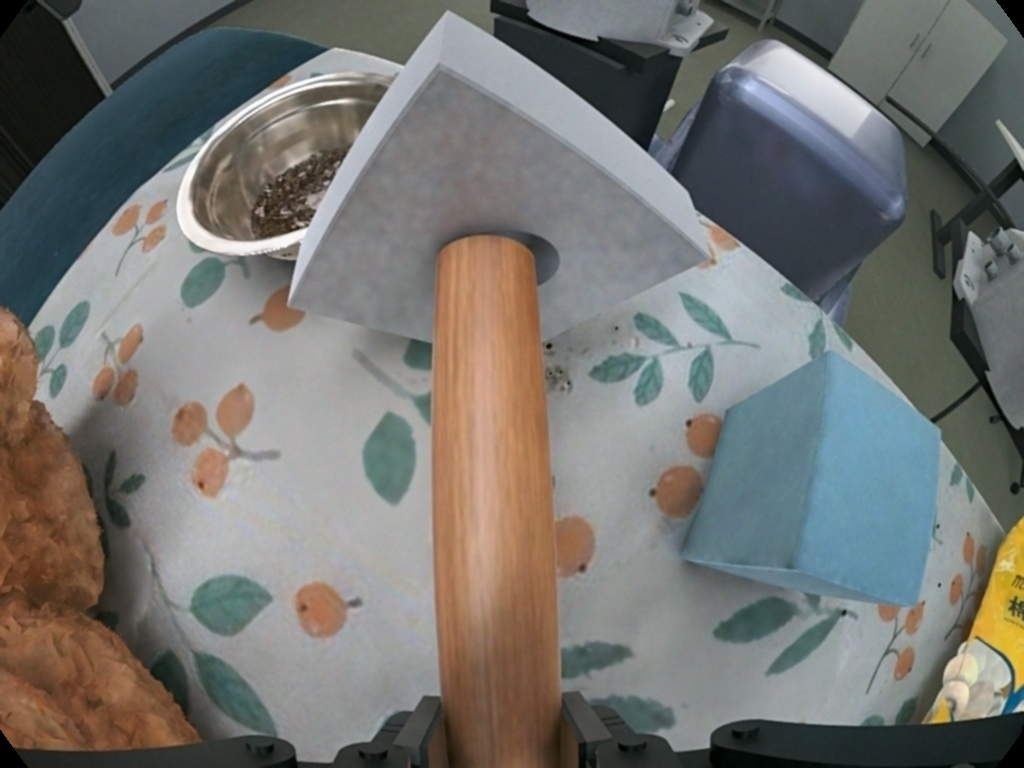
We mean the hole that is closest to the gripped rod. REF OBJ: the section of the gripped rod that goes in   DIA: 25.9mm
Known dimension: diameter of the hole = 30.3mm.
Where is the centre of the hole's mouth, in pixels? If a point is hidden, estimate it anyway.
(503, 265)

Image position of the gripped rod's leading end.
(485, 262)

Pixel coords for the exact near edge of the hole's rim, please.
(503, 229)

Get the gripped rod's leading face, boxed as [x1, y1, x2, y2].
[436, 234, 534, 285]

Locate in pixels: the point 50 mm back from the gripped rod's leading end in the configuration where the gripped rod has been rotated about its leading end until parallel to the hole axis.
(492, 455)

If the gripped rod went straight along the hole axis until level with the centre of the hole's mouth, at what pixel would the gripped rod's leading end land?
(485, 258)

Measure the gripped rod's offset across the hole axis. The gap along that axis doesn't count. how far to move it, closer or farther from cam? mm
farther, 3.3 mm

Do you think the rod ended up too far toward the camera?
Yes

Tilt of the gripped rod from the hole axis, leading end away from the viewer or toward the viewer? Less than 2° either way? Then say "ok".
Toward

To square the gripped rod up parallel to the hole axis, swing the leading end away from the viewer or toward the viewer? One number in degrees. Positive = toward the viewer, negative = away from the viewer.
-4

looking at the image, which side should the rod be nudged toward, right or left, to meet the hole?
right

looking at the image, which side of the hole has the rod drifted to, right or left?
left
